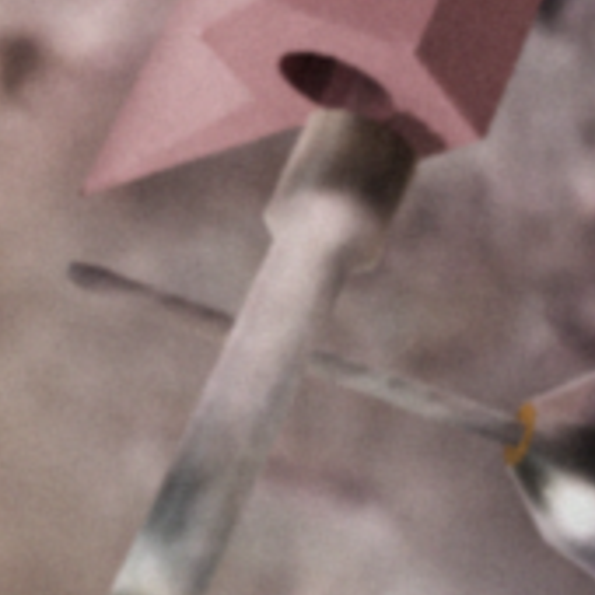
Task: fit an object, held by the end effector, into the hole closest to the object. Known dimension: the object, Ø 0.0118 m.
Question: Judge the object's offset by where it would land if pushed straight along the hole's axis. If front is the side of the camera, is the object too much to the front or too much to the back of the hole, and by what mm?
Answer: Too much to the back, 3 mm.
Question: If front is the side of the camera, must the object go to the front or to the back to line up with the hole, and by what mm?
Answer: To the front, 3 mm.
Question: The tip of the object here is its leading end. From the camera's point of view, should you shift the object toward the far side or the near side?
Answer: The near side
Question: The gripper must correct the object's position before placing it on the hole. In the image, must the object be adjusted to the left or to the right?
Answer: To the left
